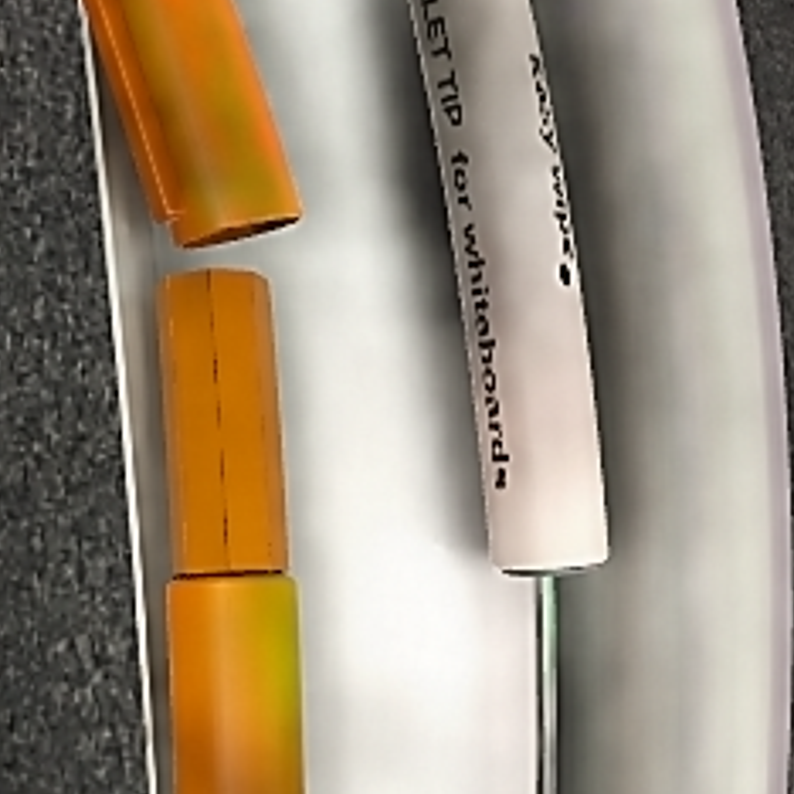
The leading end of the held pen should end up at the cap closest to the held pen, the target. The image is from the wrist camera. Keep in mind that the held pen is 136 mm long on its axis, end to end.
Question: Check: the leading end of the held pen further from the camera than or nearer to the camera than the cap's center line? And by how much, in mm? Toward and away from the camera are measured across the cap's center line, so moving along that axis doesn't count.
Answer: Unclear from this view: somewhere between 8 mm nearer and 10 mm further. I'd look again from closer, or from another side.

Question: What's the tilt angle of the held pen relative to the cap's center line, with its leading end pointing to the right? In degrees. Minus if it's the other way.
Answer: 10.5

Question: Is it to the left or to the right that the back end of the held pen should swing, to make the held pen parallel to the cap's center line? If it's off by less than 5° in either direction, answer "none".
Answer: Right

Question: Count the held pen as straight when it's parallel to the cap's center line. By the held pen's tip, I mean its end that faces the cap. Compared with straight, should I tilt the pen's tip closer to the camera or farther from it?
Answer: Closer to the camera.

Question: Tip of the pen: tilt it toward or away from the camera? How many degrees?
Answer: Toward, 11.8°
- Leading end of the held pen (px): (212, 283)
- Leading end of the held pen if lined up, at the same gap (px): (251, 273)
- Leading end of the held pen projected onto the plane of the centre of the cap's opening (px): (200, 243)
